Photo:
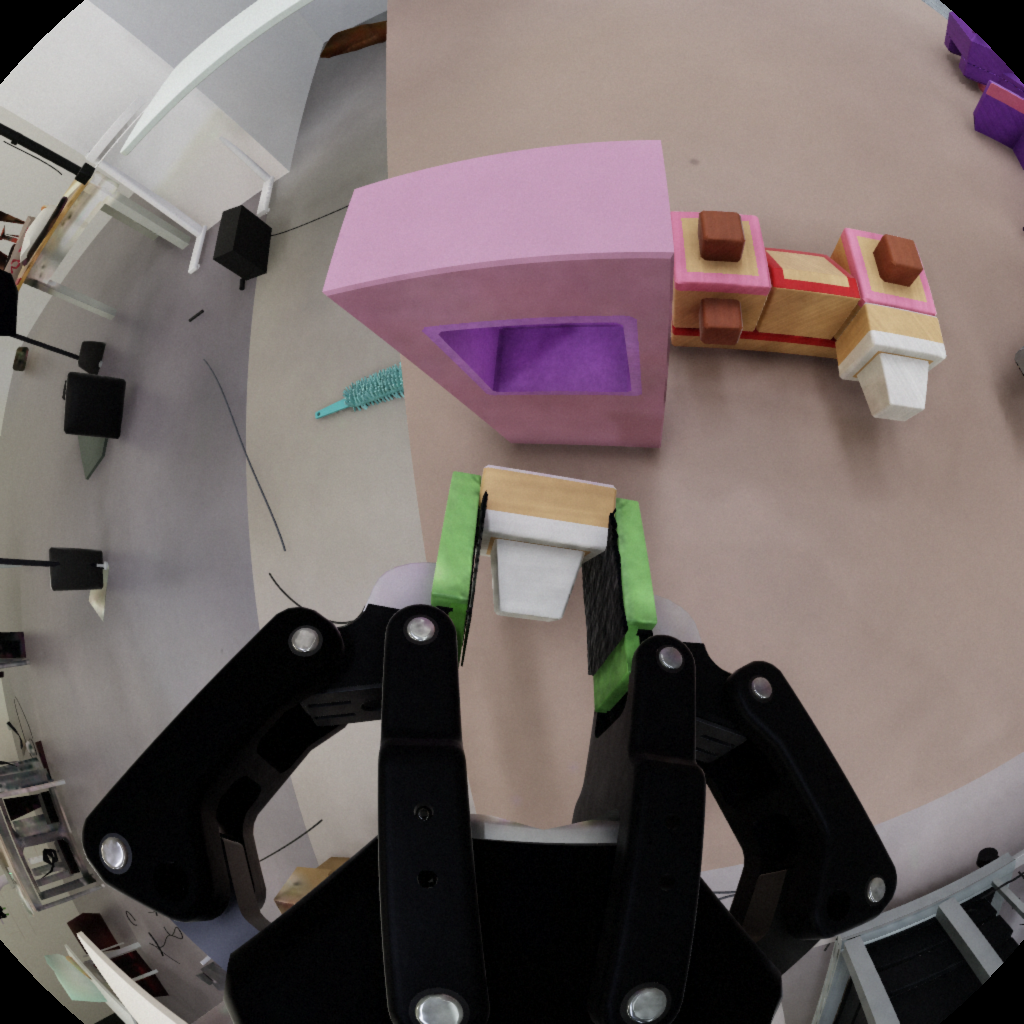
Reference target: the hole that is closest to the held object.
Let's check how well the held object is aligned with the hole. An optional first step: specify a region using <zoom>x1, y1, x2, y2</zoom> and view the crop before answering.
<zoom>300, 300, 740, 740</zoom>
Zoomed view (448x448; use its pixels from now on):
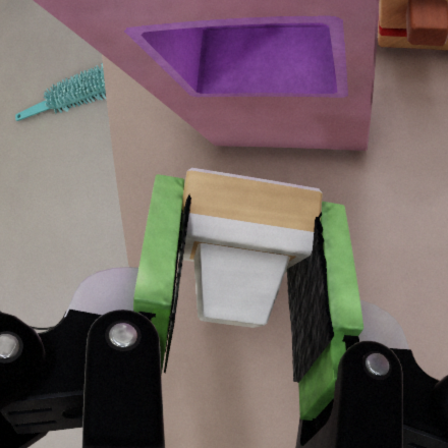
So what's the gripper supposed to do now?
Swing the held object's rear end 2 deg right and 11 deg away from the camera, pivoting on its leading end. Turn it 21 deg counterclockwise, as seen from its rear end. Shift the held object 21 mm towards the camera. Then slide it straight in.
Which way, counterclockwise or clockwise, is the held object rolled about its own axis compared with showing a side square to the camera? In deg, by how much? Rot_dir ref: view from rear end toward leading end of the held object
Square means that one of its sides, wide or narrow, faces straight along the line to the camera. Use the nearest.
7 deg clockwise
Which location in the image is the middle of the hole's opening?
[250, 64]
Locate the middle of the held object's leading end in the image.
[246, 197]
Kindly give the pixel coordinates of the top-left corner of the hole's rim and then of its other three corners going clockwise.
[138, 32], [328, 22], [337, 93], [197, 93]
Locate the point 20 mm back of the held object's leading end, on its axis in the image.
[236, 274]
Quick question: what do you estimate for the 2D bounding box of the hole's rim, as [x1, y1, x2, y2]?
[138, 22, 337, 93]
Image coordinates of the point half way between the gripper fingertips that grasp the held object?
[243, 221]
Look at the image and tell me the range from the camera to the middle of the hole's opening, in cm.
10.6 cm
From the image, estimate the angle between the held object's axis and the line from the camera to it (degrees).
72
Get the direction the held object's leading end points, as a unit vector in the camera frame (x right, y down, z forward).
[0.13, -0.95, 0.27]
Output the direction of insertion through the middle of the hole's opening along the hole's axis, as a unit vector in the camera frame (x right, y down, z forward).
[0.09, -0.99, 0.08]
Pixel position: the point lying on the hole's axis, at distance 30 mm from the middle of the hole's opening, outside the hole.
[239, 197]
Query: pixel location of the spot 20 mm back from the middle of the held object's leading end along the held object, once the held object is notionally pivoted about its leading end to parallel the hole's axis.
[239, 275]
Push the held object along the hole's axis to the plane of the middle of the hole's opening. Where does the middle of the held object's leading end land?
[253, 96]
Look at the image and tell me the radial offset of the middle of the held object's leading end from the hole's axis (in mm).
22
